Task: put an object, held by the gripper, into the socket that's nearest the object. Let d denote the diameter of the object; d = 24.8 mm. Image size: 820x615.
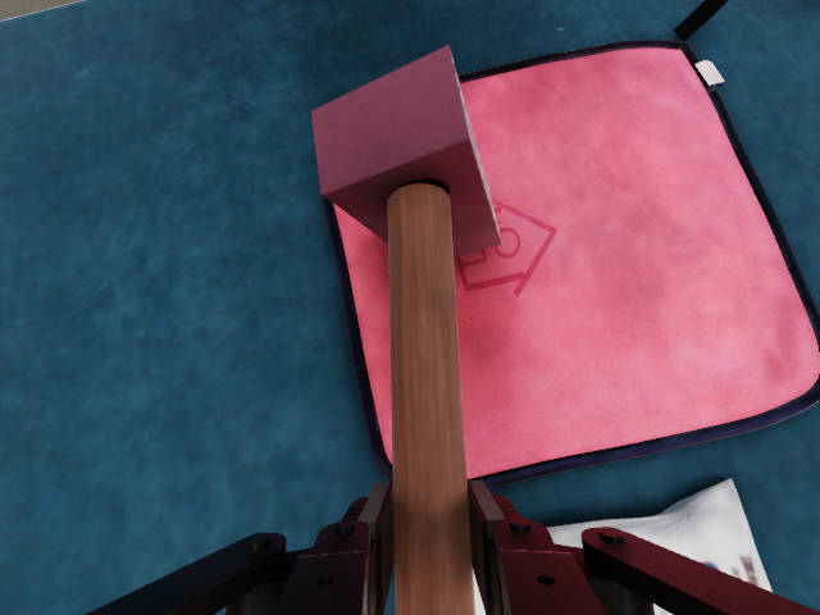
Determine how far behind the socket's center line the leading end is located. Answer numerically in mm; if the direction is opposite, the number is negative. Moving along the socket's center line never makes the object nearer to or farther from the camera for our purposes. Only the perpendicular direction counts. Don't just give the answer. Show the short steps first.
Leading end at [418, 197], socket at [418, 197]
Gap along the axis ≈ 2.3 mm
Pushed straight in, it lands at [417, 192]
Its miss has a component of 4.6 px toward the viewer
Scale that way ≈ 1.26 px/mm
Offset = 4.6 / 1.26 = 3.7 mm
Answer: -3.7
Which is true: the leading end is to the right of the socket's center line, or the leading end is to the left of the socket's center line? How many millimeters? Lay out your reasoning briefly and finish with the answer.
Leading end at [418, 197], socket at [418, 197]
Gap along the axis ≈ 2.3 mm
Pushed straight in, it lands at [417, 192]
Its miss has a component of 0.3 px to the left
Scale that way ≈ 2.47 px/mm
Offset = 0.3 / 2.47 = 0.1 mm
Answer: left, 0.1 mm
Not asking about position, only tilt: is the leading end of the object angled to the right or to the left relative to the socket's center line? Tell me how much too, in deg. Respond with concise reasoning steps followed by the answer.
Leading end at [418, 197]
50 mm back along its center line: [423, 321]
If it were straight, that would be at [440, 319]
The difference has a component of 17.2 px to the left
At about 2.7 px/mm, that's 17.2 / 2.7 = 6.4 mm
Its back end leans asin(6.4 / 50) = 7° that way, so its leading end points to the right
Answer: right, 7°
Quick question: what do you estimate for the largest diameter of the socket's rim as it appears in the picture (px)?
63 px
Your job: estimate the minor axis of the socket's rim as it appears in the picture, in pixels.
32 px
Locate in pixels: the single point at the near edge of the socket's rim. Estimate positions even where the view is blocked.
[415, 179]
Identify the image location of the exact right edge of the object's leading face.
[448, 195]
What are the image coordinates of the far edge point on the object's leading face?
[421, 212]
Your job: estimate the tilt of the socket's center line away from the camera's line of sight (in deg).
61°
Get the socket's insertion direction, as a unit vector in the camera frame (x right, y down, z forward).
[-0.16, -0.97, 0.19]
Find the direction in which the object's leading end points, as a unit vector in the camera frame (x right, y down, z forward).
[-0.03, -0.98, 0.20]
